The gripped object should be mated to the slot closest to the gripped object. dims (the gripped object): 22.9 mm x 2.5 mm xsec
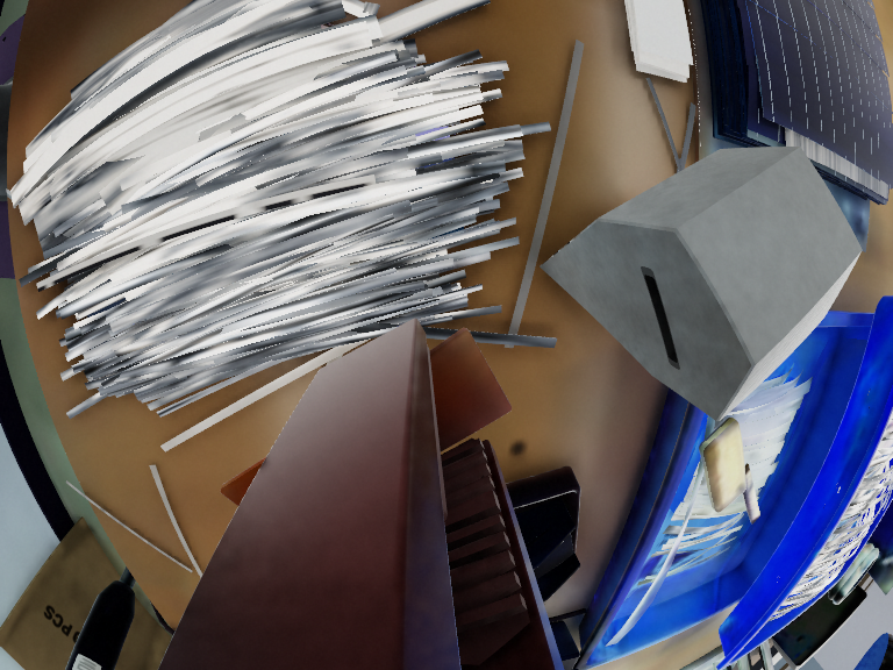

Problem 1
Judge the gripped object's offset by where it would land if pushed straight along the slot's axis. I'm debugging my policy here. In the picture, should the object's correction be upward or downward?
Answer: Downward
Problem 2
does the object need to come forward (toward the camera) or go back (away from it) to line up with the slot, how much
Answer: back, 9 mm
